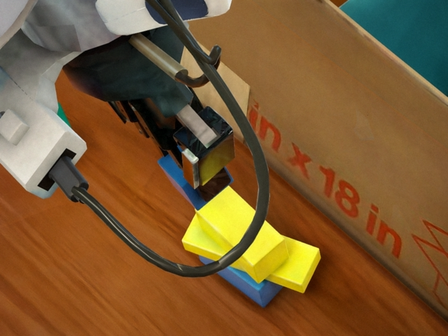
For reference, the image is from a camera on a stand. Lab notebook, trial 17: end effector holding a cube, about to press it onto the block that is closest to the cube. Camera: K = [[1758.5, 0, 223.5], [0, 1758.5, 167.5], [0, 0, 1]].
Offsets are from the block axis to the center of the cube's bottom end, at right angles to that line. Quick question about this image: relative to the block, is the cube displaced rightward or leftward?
It's displaced leftward.
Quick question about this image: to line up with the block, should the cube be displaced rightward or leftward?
It should be displaced rightward.
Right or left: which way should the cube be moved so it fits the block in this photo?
right
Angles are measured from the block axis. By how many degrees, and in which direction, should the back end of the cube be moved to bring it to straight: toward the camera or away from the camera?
7.6°, toward the camera
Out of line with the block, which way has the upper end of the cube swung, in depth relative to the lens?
Away from the lens
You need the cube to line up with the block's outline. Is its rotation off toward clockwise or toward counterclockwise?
It's off toward clockwise.
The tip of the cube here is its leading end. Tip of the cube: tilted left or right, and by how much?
Right by 10.0°
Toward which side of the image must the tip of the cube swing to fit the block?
Left
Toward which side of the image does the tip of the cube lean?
Right
